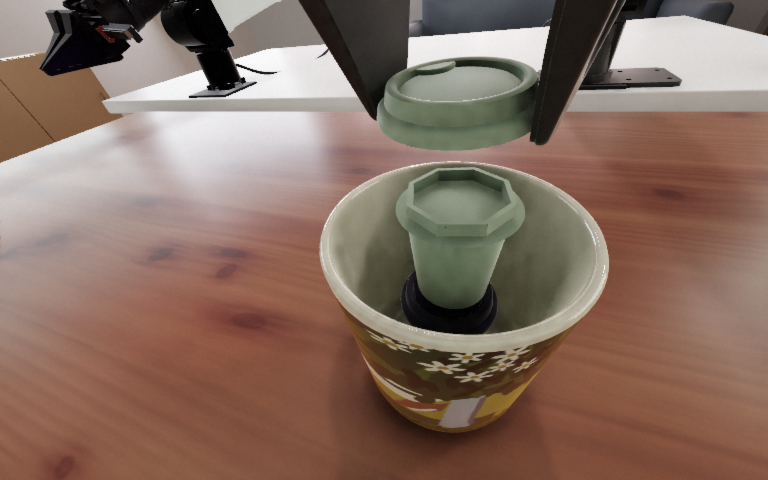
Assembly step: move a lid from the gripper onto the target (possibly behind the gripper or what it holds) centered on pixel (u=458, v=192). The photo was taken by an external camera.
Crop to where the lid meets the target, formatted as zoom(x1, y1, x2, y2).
zoom(330, 30, 570, 270)
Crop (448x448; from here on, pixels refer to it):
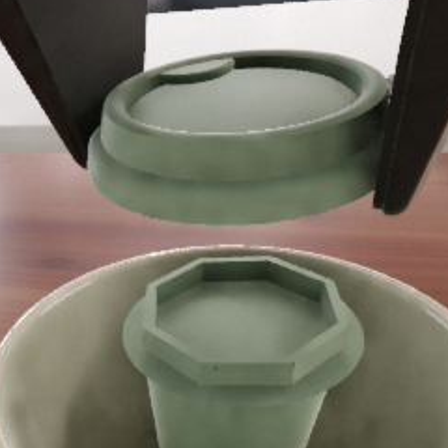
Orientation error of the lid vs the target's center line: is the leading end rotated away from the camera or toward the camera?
away
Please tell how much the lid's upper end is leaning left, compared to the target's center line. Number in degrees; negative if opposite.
0
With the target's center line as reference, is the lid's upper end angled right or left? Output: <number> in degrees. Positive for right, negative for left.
0
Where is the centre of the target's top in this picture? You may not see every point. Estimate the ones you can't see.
(239, 302)
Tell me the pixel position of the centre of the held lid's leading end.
(234, 152)
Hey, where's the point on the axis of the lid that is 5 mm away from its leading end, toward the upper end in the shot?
(237, 108)
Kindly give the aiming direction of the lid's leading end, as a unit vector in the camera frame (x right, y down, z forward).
[0.12, 0.70, 0.70]
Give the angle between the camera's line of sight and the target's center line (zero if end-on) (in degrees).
58
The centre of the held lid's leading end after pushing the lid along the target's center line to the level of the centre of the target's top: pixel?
(225, 303)
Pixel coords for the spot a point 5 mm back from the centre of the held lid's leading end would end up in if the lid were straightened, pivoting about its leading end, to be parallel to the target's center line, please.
(237, 107)
